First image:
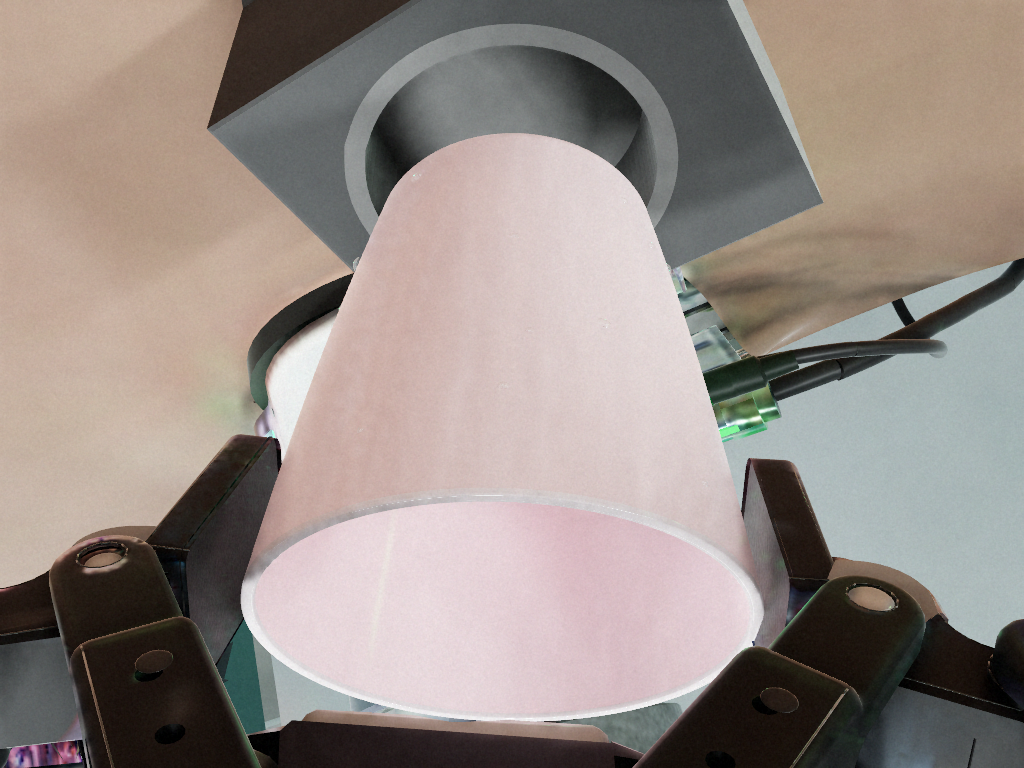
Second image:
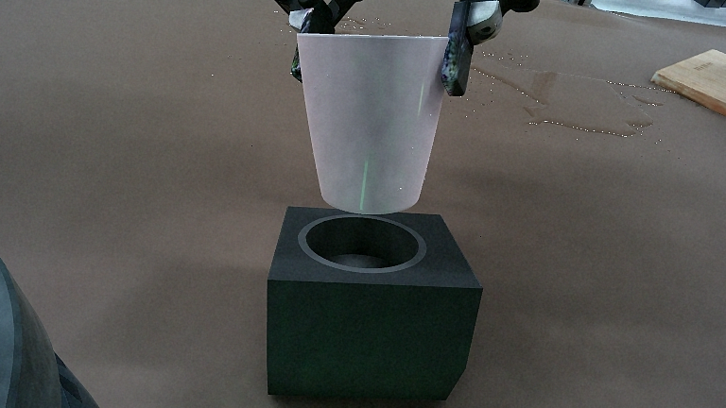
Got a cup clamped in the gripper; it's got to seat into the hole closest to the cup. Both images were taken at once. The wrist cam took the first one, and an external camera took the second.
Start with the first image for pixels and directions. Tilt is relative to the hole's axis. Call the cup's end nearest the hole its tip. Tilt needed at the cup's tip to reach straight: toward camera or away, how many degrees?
Away, 2°

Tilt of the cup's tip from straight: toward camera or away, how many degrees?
Toward, 2°

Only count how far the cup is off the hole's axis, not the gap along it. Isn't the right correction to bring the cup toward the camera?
No

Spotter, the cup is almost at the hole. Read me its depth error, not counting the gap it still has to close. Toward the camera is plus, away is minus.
+4 mm

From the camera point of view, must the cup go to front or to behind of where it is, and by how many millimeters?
To behind, 4 mm

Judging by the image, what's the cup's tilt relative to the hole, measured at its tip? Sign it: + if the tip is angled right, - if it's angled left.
3°

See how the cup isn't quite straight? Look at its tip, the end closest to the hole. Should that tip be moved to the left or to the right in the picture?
Left

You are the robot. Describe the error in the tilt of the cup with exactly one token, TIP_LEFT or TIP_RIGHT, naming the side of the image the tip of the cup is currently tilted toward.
TIP_RIGHT
